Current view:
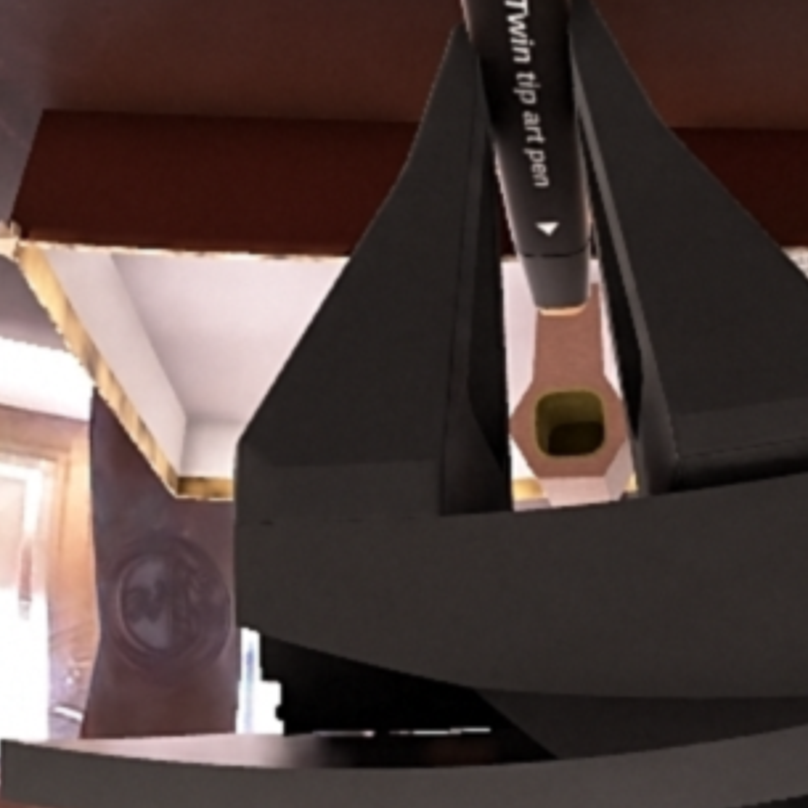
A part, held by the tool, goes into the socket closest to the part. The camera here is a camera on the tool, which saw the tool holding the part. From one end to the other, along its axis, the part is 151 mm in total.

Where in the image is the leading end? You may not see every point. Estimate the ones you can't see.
(561, 294)
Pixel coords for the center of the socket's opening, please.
(569, 423)
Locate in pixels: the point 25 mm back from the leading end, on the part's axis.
(552, 235)
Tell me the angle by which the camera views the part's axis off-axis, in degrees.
27 degrees
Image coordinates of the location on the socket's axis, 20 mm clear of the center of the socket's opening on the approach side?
(563, 403)
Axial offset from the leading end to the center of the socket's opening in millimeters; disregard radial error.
Can't tell exactly at this size: probably 70 to 100 mm. A closer look would settle it.
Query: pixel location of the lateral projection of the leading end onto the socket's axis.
(531, 308)
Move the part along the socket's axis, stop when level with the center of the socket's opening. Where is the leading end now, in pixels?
(591, 412)
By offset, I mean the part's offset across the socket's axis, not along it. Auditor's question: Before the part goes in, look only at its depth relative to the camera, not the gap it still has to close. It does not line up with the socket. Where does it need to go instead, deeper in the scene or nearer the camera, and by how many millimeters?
Nearer the camera, 1.3 mm
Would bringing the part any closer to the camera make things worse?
No
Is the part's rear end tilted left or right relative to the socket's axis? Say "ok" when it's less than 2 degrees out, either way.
right
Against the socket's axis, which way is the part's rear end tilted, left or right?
right
